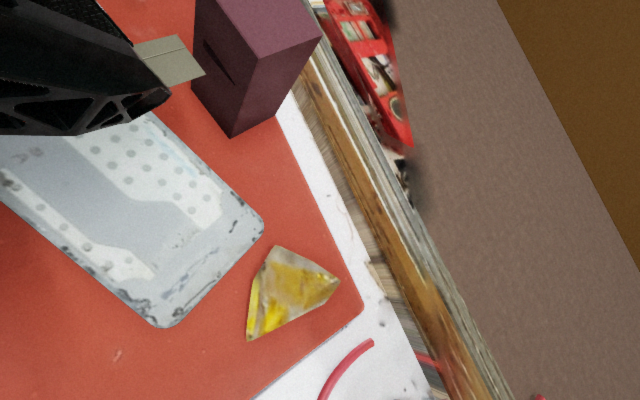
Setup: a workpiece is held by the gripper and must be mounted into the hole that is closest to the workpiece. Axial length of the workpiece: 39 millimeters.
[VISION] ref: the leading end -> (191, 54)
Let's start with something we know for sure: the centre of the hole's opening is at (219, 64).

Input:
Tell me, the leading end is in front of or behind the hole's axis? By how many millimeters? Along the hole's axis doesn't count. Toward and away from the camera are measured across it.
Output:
3 mm in front
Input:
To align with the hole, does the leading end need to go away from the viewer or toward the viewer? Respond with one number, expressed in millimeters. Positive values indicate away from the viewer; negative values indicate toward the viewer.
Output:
3
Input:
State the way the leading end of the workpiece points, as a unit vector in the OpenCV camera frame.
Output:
[0.66, -0.55, 0.51]
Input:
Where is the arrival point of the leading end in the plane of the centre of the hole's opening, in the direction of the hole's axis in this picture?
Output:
(215, 47)
